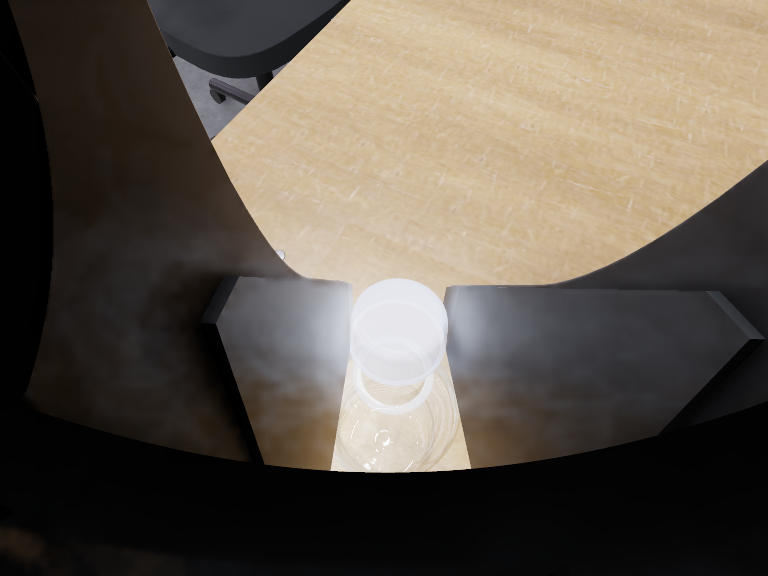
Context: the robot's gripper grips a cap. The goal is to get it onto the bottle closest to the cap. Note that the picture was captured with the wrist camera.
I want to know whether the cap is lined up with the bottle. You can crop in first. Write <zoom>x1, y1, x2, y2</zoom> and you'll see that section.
<zoom>310, 300, 490, 480</zoom>
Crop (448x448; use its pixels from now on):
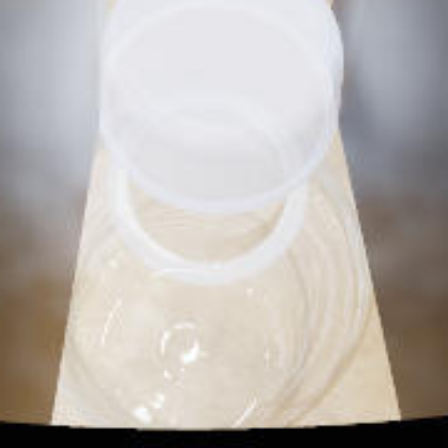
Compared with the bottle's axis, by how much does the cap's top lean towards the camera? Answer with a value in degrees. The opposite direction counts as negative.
-6
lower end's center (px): (215, 99)
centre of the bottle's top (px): (207, 180)
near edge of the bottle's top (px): (192, 284)
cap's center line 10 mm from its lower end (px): (222, 56)
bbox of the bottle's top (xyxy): [106, 86, 309, 284]
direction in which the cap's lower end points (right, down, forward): [-0.04, 0.56, 0.83]
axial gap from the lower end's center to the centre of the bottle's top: 34.0 mm
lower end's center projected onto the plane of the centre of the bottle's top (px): (204, 183)
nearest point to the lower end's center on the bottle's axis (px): (220, 95)
